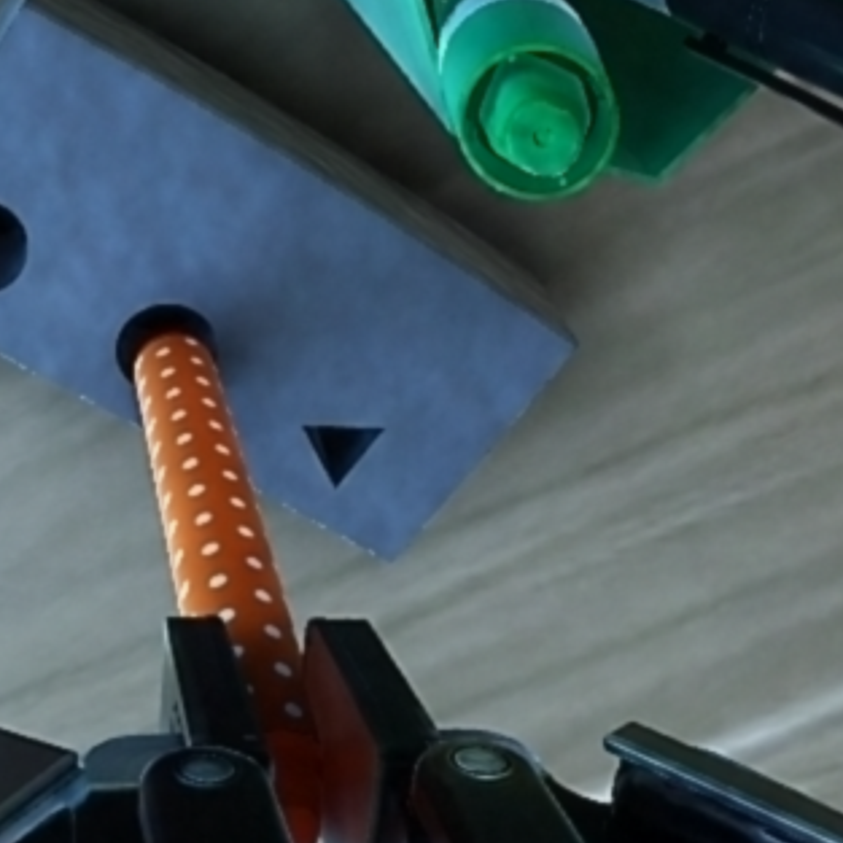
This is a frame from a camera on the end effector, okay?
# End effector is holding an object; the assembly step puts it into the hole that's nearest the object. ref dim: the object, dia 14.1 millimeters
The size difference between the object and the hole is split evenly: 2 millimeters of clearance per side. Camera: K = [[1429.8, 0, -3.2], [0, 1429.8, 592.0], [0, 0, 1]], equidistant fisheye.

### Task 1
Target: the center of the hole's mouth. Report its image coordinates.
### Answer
(166, 350)

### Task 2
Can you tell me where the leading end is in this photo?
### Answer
(173, 366)

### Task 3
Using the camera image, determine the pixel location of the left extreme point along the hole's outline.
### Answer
(115, 357)

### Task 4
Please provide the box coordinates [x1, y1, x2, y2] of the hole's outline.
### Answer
[115, 304, 217, 395]

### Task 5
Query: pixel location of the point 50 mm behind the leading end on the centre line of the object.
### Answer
(210, 516)

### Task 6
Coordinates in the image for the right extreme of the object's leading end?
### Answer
(211, 360)

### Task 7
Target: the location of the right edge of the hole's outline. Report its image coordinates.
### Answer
(218, 343)

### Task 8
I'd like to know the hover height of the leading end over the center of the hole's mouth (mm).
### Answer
1 mm

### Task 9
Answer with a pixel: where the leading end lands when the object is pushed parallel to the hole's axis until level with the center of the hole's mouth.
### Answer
(172, 363)

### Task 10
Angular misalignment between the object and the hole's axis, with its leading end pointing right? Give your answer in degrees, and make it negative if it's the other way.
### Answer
-3

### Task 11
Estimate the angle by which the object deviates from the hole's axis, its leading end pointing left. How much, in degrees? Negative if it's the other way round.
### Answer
3

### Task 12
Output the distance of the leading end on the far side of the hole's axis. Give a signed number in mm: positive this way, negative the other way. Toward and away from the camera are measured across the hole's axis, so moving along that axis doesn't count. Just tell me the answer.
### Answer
3

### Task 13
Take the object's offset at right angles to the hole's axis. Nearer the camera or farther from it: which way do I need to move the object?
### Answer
Nearer the camera.

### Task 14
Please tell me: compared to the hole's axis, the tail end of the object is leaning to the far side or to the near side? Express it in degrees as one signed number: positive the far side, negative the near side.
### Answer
-1

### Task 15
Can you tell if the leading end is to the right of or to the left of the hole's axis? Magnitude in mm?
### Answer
Right, 1 mm

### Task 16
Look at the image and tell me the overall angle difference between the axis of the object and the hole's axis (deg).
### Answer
3°

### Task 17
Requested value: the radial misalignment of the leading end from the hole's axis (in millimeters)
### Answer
3 mm
